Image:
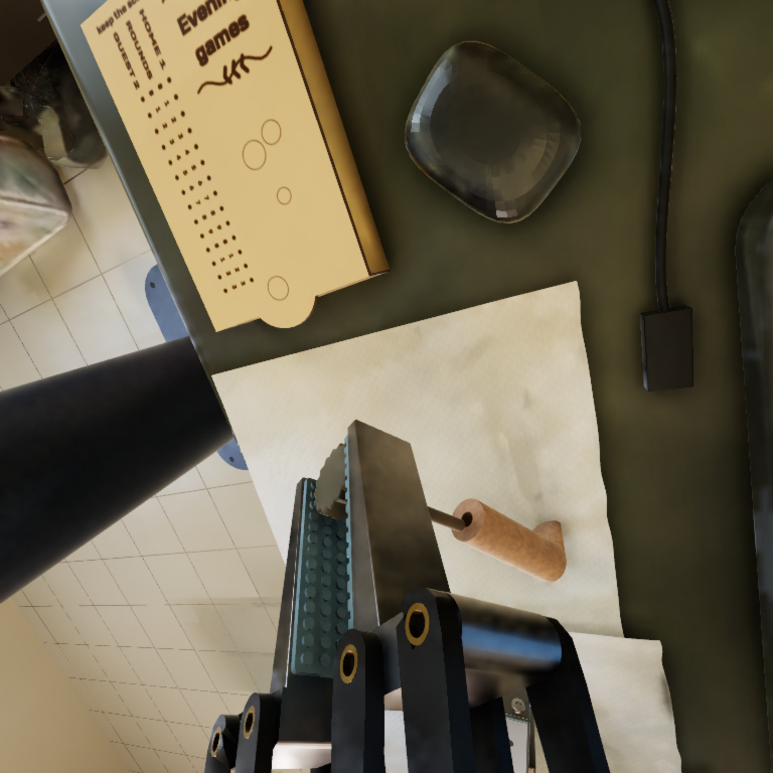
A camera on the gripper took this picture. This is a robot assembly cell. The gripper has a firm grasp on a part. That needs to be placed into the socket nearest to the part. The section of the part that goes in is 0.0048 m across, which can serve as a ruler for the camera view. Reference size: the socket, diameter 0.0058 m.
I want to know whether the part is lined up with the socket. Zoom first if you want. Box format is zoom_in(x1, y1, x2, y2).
zoom_in(420, 470, 530, 580)
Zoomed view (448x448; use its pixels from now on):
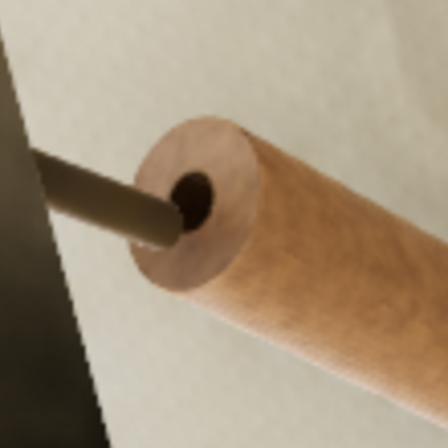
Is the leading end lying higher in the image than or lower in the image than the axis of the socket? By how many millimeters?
lower, 3.2 mm
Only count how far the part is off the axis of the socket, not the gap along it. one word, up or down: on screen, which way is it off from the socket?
down
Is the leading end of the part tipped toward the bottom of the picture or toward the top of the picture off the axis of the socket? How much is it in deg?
up, 4 degrees
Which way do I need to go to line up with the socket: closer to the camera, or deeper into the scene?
Deeper into the scene.
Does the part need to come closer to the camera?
No.
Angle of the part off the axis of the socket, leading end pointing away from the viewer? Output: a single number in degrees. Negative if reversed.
-2
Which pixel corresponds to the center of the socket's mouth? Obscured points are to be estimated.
[190, 201]
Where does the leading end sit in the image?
[167, 227]
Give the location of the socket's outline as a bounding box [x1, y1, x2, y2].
[167, 172, 213, 231]
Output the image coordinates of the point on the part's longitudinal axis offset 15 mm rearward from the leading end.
[52, 183]
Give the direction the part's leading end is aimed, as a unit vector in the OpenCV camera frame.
[0.81, 0.42, 0.41]
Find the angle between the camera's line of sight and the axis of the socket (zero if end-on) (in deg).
46 degrees
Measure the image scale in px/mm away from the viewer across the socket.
7.3
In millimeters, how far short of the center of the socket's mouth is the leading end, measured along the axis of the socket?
2.2 mm
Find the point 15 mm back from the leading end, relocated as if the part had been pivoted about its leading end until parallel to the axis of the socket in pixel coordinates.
[60, 173]
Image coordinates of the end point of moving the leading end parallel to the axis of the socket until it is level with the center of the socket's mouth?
[182, 235]
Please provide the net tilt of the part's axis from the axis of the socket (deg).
5 degrees
